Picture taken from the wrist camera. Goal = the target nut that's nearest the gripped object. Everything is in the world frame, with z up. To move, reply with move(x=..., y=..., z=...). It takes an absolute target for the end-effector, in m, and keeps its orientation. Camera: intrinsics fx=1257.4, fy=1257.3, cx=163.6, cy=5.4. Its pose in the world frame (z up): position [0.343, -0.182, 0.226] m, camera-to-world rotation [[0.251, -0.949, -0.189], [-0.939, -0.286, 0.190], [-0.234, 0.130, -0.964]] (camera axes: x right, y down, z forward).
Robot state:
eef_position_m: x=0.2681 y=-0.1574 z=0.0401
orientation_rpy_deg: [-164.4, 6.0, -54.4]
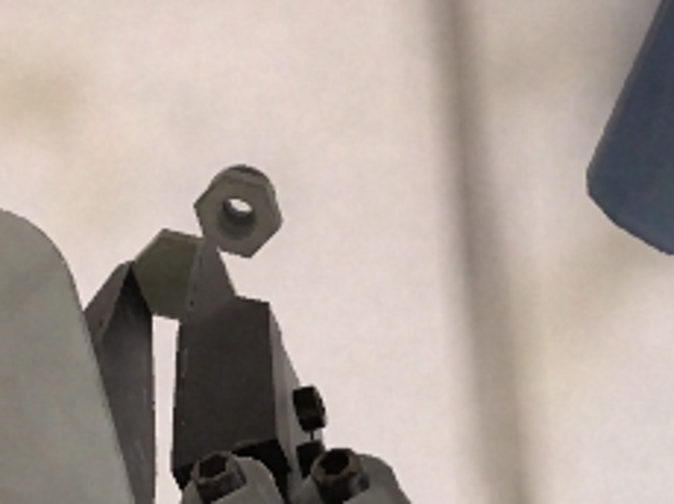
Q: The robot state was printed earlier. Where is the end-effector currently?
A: x=0.2681 y=-0.1574 z=0.0401

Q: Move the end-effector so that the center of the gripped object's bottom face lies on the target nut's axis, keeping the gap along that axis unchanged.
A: move(x=0.2687, y=-0.1609, z=0.0401)
